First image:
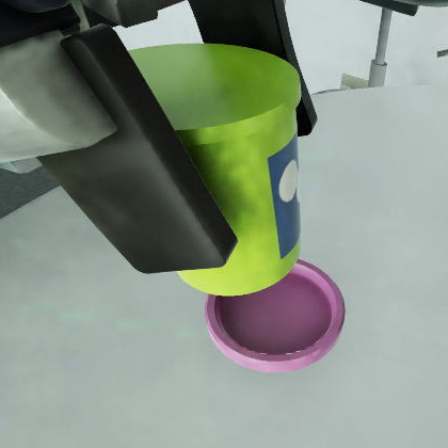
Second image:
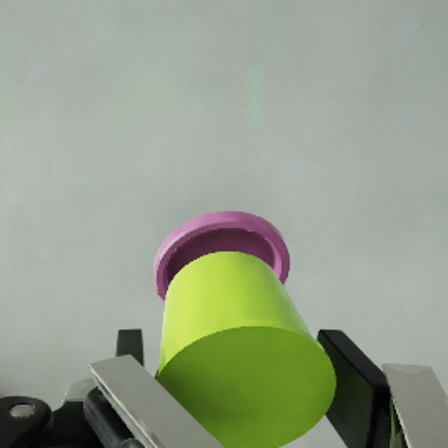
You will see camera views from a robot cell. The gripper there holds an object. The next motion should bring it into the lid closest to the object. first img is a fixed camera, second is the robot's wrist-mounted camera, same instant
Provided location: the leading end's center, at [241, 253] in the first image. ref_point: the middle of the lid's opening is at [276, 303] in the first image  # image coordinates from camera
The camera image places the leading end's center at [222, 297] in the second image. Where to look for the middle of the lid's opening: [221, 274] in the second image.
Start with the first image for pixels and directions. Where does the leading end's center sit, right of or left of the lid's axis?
Left

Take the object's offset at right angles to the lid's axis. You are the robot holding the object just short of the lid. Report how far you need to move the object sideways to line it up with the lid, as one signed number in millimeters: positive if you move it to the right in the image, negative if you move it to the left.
+9.4 mm

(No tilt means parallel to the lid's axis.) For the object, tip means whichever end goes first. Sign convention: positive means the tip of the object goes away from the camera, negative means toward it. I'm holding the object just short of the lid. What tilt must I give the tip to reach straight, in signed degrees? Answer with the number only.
4

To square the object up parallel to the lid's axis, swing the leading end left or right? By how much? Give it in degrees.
Left, 6°

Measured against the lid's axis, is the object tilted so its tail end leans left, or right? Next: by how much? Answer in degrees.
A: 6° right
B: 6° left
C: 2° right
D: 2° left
B
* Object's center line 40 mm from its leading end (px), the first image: [199, 108]
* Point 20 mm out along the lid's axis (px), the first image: [274, 261]
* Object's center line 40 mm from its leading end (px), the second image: [246, 378]
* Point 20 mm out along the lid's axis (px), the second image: [228, 309]
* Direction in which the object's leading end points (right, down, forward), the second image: [-0.04, -0.51, 0.86]
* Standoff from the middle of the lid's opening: 23.7 mm
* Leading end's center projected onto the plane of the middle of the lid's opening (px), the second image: [214, 255]
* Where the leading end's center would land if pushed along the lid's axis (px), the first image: [248, 304]

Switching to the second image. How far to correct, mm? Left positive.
-1.1 mm

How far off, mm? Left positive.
1.1 mm
